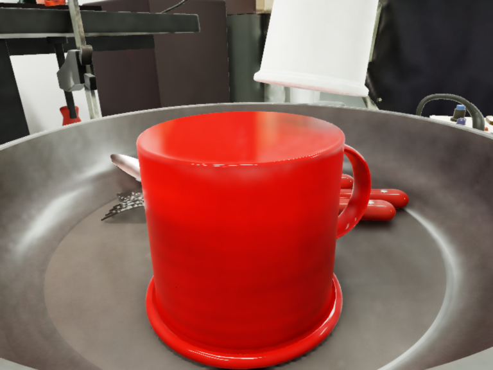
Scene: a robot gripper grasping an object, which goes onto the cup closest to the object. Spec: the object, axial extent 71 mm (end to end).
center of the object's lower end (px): (309, 88)
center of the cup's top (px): (240, 130)
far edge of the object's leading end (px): (303, 89)
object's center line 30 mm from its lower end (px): (323, 9)
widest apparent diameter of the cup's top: 209 px
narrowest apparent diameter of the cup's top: 54 px
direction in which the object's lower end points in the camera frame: [-0.14, 0.96, 0.25]
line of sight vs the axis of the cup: 76°
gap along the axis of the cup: 14 mm
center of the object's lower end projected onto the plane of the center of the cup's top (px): (307, 123)
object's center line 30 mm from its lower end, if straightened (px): (313, 7)
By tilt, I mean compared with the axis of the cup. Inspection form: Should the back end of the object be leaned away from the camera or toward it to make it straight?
The back end should be leaned 9° toward the camera.
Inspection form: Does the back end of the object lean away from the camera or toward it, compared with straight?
The back end leans 9° away from the camera.
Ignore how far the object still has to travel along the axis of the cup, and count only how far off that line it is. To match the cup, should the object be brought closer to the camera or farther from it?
Closer
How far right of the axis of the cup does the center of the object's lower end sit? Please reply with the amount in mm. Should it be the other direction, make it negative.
27
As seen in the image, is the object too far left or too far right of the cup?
Too far right
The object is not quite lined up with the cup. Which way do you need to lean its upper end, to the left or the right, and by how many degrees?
To the left, 9°
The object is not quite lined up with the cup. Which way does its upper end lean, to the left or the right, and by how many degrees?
To the right, 9°
